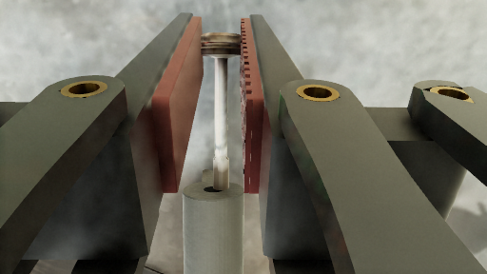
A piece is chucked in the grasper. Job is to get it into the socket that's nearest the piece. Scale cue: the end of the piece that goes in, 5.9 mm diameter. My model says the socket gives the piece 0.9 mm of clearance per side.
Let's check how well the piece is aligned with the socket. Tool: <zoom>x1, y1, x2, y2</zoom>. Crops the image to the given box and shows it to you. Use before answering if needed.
<zoom>160, 90, 270, 200</zoom>
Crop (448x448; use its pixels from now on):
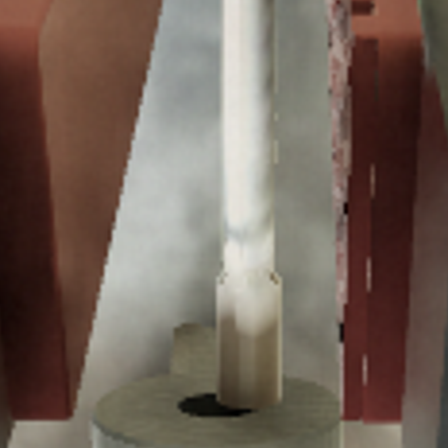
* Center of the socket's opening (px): [218, 405]
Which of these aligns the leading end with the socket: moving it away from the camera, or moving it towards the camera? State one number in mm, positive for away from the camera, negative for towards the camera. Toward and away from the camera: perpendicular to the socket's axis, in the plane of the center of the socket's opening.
+2.1
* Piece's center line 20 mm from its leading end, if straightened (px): [249, 182]
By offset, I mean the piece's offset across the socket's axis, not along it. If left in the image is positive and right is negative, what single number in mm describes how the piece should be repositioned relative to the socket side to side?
+2.8 mm
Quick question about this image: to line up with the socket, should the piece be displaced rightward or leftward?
It should be displaced leftward.
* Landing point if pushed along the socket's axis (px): [248, 411]
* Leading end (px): [249, 398]
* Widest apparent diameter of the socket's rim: 83 px
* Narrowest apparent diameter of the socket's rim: 25 px
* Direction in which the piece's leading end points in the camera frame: [-0.01, 0.99, 0.17]
